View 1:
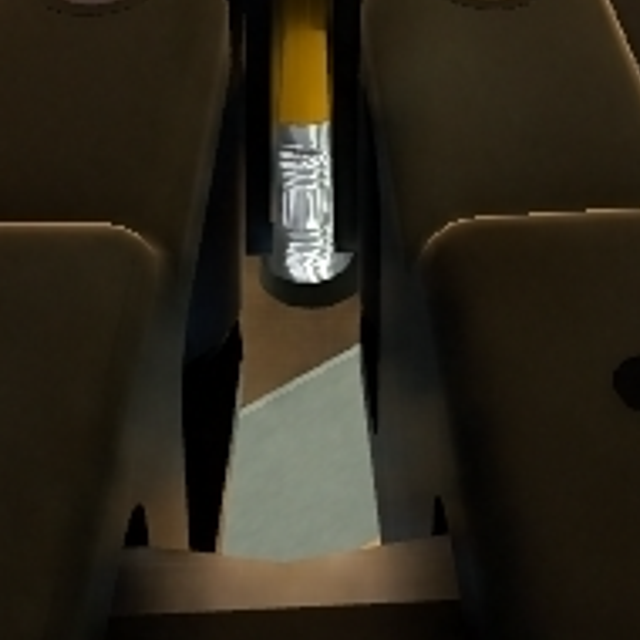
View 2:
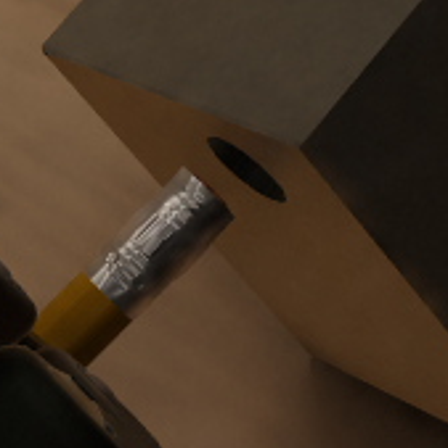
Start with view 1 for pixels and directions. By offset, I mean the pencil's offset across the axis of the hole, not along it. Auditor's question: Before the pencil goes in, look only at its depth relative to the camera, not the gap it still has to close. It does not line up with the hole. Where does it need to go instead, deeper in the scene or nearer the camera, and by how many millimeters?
Deeper in the scene, 3.7 mm
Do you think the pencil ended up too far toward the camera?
Yes
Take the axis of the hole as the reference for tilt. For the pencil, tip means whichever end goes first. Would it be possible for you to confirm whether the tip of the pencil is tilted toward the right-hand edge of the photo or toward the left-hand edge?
It is tilted toward the left-hand edge.
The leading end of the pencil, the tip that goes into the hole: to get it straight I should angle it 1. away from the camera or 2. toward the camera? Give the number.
1
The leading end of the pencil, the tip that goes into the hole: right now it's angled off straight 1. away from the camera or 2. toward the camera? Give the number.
2
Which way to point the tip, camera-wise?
Away from the camera.
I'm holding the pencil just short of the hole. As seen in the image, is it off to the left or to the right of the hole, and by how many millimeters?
To the left, 0.9 mm
